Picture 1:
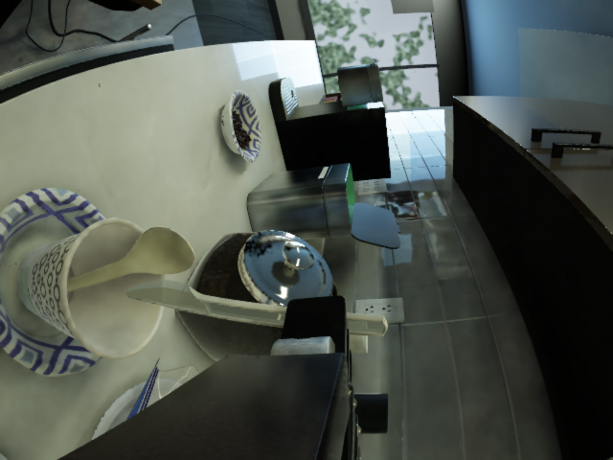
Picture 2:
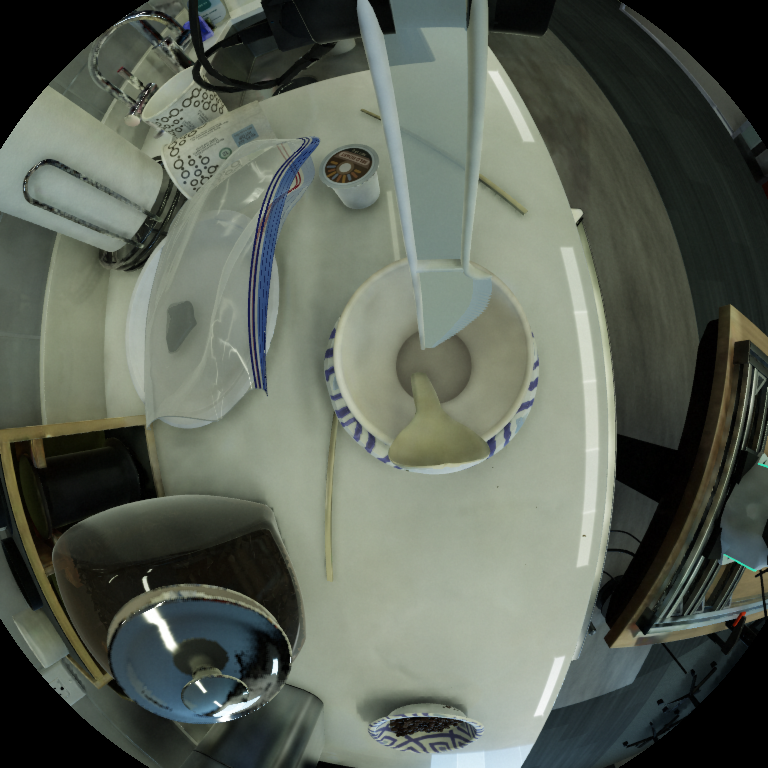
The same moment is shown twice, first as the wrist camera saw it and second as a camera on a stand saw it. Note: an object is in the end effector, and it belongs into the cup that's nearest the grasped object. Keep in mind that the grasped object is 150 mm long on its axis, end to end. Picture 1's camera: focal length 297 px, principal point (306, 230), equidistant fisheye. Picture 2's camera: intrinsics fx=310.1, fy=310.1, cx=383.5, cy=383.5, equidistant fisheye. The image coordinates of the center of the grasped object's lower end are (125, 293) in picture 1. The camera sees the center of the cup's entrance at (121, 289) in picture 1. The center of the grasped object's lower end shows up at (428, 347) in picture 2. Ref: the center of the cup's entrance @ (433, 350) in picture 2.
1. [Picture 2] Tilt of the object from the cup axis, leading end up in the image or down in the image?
down
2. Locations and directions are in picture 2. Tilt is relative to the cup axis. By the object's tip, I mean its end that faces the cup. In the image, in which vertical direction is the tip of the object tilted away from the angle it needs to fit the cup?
Down
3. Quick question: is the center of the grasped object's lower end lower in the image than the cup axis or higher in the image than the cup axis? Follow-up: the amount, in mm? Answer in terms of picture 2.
higher, 0.9 mm
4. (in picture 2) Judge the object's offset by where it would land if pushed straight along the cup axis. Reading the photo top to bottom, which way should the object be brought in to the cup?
Toward the bottom
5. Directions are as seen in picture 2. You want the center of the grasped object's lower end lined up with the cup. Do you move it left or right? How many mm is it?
right, 1.7 mm
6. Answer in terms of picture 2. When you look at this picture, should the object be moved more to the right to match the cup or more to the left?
right
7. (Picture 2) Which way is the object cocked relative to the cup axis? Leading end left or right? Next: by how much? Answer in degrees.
0°
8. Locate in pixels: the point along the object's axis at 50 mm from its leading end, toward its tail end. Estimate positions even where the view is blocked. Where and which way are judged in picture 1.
(180, 305)
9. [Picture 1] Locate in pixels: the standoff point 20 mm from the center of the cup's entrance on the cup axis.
(143, 291)
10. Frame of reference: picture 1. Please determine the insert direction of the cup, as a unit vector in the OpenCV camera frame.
[-0.97, 0.07, 0.23]
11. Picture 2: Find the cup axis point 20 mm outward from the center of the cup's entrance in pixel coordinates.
(433, 344)
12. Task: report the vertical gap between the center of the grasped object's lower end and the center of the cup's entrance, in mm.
3.2 mm
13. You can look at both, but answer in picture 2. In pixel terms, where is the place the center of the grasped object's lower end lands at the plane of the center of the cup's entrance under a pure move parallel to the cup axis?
(429, 348)
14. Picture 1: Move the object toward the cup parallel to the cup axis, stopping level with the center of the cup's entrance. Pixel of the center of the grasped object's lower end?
(122, 292)
